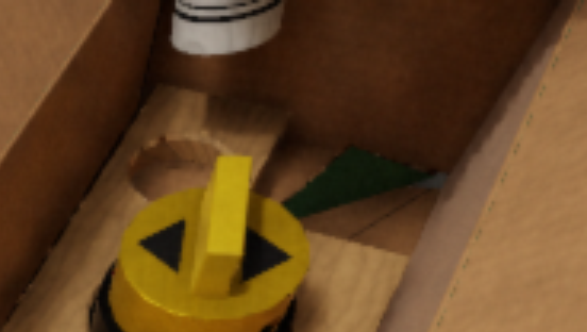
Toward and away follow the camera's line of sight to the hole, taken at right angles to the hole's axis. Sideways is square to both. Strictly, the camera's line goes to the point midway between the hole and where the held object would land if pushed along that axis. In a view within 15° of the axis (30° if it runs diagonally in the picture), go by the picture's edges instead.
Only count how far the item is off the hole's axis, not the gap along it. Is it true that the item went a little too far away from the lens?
Yes
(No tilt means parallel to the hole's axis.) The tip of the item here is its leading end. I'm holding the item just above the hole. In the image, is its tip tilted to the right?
Yes
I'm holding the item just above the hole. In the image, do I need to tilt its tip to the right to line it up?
No
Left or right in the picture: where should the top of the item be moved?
Right
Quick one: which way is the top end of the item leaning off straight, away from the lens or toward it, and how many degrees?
Away from the lens, 12°
